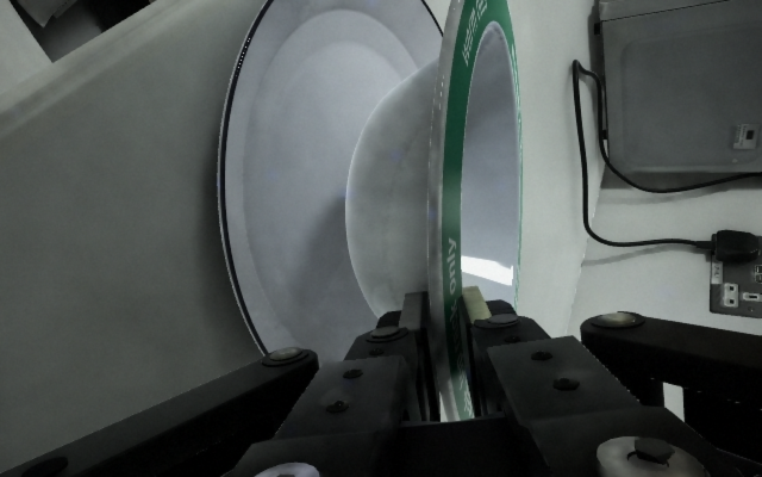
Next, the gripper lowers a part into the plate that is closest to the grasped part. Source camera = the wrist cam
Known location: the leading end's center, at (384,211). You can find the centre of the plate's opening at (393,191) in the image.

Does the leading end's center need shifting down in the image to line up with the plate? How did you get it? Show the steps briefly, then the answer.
Leading end at (384,211), plate at (393,191)
Gap along the axis ≈ 12.2 mm
Pushed straight in, it lands at (359,210)
Its miss has a component of 20.0 px down in the image
Scale that way ≈ 2.28 px/mm
Offset = 20.0 / 2.28 = 8.8 mm
Answer: no

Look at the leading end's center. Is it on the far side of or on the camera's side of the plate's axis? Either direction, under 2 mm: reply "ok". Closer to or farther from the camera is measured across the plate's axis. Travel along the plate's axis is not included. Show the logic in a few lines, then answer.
Leading end at (384,211), plate at (393,191)
Gap along the axis ≈ 12.2 mm
Pushed straight in, it lands at (359,210)
Its miss has a component of 33.1 px towards the camera
Scale that way ≈ 1.23 px/mm
Offset = 33.1 / 1.23 = 26.9 mm
Answer: camera's side

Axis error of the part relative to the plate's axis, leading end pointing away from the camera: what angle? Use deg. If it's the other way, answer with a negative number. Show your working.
Leading end at (384,211)
30 mm back along its center line: (457,212)
If it were straight, that would be at (453,213)
The difference has a component of 5.7 px away from the camera
At about 1.08 px/mm, that's 5.7 / 1.08 = 5.3 mm
Its tail end leans asin(5.3 / 30) = 10° that way, so its leading end points towards the camera
Answer: -10

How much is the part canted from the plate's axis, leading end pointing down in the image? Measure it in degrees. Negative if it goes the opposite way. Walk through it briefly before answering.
Leading end at (384,211)
30 mm back along its center line: (457,212)
If it were straight, that would be at (453,213)
The difference has a component of 1.5 px up in the image
At about 2.67 px/mm, that's 1.5 / 2.67 = 0.6 mm
Its tail end leans asin(0.6 / 30) = 1° that way, so its leading end points down in the image
Answer: 1

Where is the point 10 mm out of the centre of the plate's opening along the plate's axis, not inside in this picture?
(412,191)

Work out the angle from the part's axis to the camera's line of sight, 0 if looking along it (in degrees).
68°

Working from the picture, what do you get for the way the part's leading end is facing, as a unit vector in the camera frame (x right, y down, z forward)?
[-0.93, -0.03, 0.38]

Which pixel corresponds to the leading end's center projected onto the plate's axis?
(416,191)
